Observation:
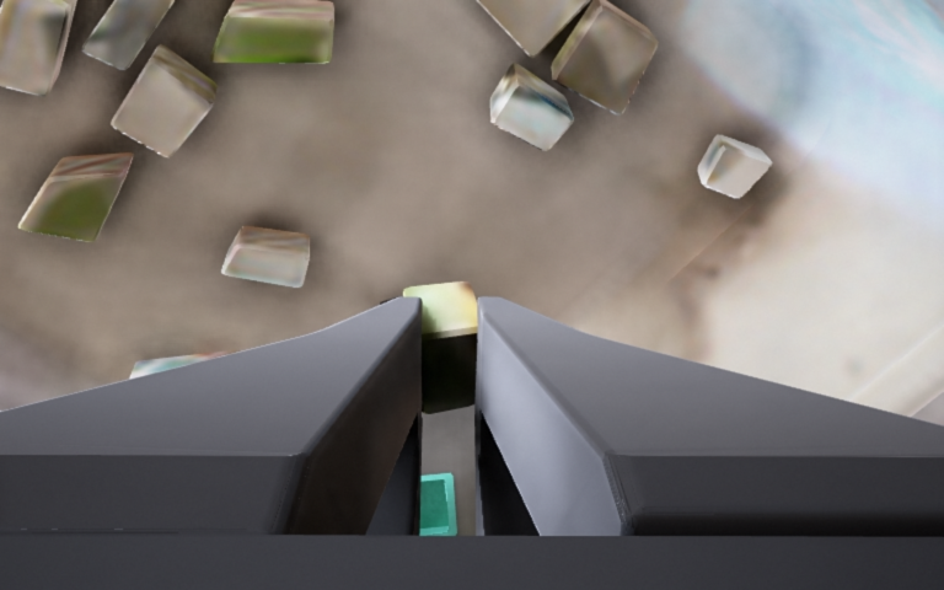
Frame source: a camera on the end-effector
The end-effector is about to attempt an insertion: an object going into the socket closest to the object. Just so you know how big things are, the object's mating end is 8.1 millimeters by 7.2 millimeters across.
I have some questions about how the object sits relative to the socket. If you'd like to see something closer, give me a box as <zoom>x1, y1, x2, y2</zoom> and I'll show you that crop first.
<zoom>320, 210, 700, 590</zoom>
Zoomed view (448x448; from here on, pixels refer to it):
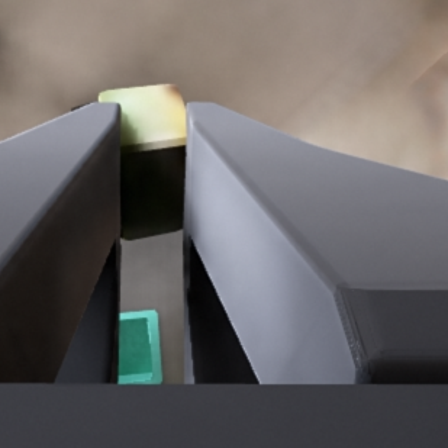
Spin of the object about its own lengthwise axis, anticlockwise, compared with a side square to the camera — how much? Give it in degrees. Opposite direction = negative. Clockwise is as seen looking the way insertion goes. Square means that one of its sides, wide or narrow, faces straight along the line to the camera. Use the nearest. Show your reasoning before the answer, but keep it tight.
Across its leading end, its midline runs from (112, 213) to (177, 202)
Square to the camera, that would run from (111, 207) to (178, 207)
So it's rolled about 12° anticlockwise
Answer: 12
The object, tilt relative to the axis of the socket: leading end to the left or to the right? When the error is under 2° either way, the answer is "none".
left
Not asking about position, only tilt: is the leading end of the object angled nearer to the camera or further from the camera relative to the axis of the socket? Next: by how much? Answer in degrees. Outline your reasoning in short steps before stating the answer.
Leading end at (145, 207)
10 mm back along its center line: (145, 134)
If it were straight, that would be at (133, 121)
The difference has a component of 12.3 px nearer to the camera
At about 6.34 px/mm, that's 12.3 / 6.34 = 1.9 mm
Its rear end leans asin(1.9 / 10) = 11° that way, so its leading end points further from the camera
Answer: 11° further
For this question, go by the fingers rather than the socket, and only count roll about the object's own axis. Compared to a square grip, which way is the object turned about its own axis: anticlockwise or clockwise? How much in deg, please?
12° anticlockwise
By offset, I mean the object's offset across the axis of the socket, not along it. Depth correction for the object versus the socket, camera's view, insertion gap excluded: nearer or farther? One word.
nearer
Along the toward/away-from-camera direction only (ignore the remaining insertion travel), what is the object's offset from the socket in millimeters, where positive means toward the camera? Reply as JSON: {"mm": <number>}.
{"mm": -5.5}
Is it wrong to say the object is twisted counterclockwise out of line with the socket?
No
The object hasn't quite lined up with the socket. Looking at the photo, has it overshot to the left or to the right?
It has overshot to the right.
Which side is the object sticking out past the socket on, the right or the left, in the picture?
right
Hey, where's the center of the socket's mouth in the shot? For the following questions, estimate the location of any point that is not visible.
(110, 351)
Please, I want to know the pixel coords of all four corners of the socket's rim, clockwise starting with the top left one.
(69, 324), (148, 315), (153, 380), (69, 389)
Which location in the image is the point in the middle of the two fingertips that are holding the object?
(153, 167)
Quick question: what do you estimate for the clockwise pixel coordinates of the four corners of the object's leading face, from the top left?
(104, 181), (168, 171), (187, 234), (120, 245)
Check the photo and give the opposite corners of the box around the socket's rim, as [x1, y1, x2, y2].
[69, 315, 153, 389]
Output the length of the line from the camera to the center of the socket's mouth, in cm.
13.1 cm
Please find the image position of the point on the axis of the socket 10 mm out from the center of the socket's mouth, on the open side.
(97, 273)
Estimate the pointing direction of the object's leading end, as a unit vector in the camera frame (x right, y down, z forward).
[-0.02, 0.71, 0.70]
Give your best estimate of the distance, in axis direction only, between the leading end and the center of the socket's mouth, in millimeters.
12.5
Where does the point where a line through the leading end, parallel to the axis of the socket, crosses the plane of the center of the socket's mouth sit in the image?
(157, 305)
